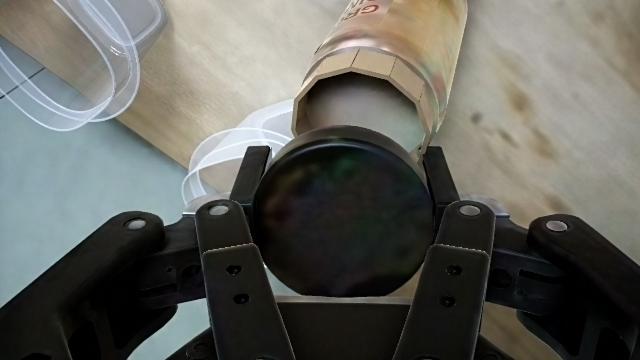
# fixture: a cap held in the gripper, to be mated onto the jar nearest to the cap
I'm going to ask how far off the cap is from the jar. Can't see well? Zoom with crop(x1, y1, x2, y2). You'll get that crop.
crop(200, 40, 500, 340)
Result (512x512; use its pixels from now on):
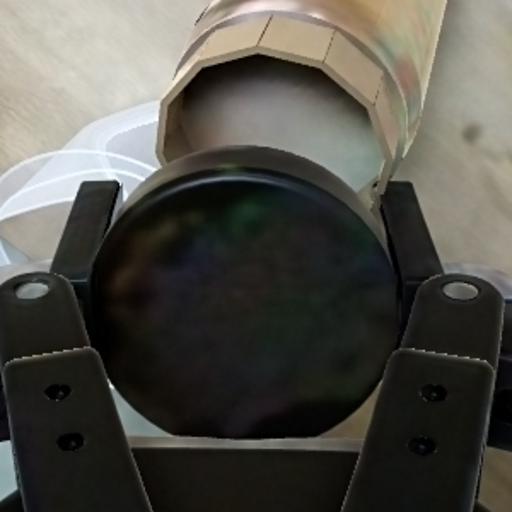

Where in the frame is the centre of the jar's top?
x=271, y=155

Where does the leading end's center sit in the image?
x=245, y=282

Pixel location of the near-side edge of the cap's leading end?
x=291, y=148

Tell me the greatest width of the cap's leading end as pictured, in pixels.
291 px

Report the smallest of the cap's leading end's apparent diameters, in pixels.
261 px

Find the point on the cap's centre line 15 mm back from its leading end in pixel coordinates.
x=242, y=323

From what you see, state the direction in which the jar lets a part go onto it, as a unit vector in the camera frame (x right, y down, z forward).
[0.27, -0.60, 0.75]

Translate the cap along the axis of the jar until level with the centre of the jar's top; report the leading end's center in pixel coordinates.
x=271, y=210

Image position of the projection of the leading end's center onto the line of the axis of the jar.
x=243, y=225

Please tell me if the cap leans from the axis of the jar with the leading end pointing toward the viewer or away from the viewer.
Away

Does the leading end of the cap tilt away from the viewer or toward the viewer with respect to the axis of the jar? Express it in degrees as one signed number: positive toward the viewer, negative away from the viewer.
-19

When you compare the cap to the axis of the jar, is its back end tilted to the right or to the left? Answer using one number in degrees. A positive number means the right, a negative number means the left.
+6

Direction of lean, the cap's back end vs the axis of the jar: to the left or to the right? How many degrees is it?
Right, 6 deg

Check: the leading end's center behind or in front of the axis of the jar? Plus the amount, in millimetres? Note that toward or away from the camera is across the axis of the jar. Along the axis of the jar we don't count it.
Behind, 11.3 mm

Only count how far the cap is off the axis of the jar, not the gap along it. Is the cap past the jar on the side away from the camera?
Yes

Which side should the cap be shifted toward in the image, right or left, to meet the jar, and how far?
Left, 3.6 mm
